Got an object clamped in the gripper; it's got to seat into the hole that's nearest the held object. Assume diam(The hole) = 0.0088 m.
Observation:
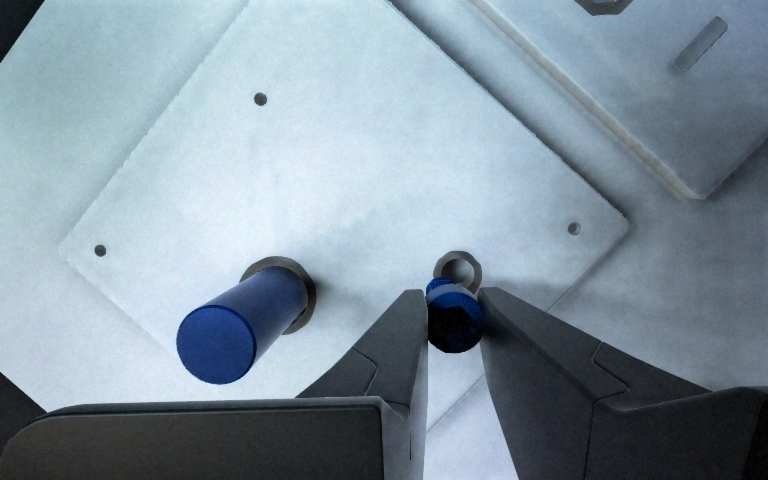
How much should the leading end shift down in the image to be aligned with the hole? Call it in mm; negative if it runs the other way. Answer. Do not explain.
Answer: -4
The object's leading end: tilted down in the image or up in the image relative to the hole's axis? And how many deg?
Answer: 0 deg
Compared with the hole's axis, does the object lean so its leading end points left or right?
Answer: left
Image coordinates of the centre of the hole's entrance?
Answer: (457,275)
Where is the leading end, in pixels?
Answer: (441,291)
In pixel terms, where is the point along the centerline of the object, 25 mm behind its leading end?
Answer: (452,318)
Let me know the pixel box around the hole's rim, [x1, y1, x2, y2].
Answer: [440, 258, 474, 291]
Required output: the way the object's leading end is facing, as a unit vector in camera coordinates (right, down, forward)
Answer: [0.02, -0.12, 0.99]
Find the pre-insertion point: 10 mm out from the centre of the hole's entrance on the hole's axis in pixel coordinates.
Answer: (460,283)
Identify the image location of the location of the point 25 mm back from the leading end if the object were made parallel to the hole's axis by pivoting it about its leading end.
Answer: (445,319)
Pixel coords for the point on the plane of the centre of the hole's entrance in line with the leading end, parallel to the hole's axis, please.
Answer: (441,288)
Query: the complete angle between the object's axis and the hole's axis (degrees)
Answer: 3 deg
